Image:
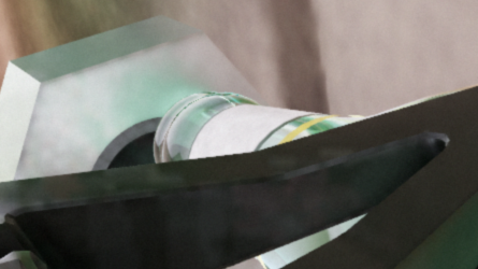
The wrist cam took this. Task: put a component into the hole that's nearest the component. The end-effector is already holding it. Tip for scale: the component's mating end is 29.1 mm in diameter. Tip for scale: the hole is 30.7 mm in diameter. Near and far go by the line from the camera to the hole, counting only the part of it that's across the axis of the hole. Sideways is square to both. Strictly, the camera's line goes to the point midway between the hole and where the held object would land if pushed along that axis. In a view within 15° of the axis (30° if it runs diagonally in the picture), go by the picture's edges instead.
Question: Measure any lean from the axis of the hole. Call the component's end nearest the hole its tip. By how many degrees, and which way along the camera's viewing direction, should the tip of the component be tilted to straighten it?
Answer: 5° toward the camera
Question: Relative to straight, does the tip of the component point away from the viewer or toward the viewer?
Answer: away
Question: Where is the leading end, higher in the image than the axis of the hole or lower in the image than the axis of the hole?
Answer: higher
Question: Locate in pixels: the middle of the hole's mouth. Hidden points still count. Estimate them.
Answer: (158, 188)
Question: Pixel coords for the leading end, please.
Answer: (200, 142)
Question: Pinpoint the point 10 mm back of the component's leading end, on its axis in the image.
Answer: (217, 150)
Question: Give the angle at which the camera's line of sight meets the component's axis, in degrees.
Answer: 27
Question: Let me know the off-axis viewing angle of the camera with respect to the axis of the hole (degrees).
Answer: 32
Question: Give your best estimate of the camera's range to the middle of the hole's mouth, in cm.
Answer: 23.8 cm
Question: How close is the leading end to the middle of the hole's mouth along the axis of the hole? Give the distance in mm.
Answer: 6 mm
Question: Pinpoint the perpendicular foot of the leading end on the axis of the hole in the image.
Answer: (169, 196)
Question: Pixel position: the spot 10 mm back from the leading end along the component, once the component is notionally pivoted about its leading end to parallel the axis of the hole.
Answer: (219, 153)
